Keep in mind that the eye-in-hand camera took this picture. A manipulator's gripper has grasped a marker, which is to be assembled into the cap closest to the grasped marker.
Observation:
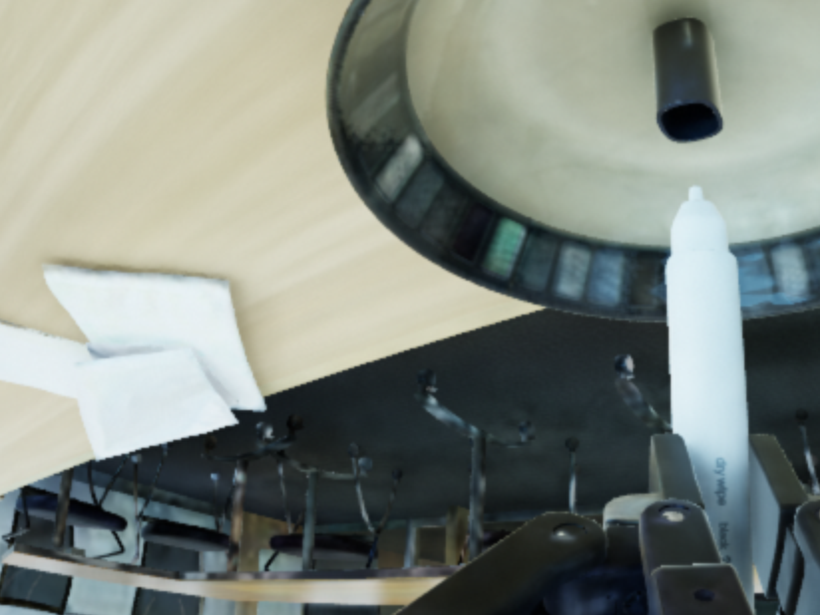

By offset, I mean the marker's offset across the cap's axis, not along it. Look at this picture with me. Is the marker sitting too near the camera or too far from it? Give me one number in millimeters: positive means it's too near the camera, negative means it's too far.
-7.0 mm

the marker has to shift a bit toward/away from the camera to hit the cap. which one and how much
toward, 7.0 mm
